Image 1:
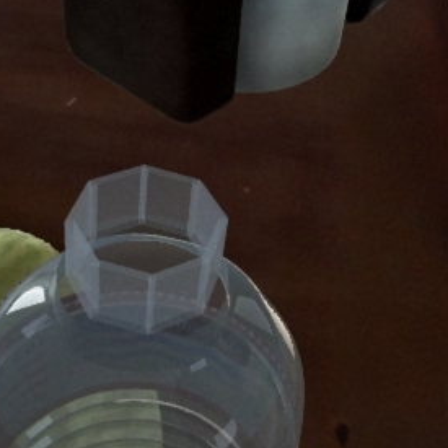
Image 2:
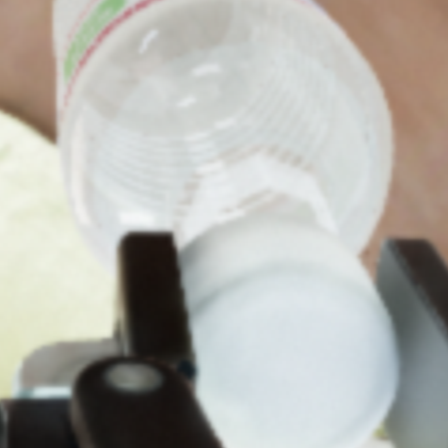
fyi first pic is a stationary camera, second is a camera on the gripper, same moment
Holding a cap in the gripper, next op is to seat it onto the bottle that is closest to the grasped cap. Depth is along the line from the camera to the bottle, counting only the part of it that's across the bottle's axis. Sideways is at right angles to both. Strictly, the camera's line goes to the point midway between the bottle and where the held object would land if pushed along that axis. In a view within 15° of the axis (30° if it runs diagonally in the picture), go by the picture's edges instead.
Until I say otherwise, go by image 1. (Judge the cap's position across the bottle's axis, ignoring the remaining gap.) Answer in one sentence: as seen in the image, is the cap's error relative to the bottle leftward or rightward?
Its error is rightward.

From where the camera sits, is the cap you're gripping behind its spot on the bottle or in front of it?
Behind

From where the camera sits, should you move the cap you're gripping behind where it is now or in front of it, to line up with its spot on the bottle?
In front
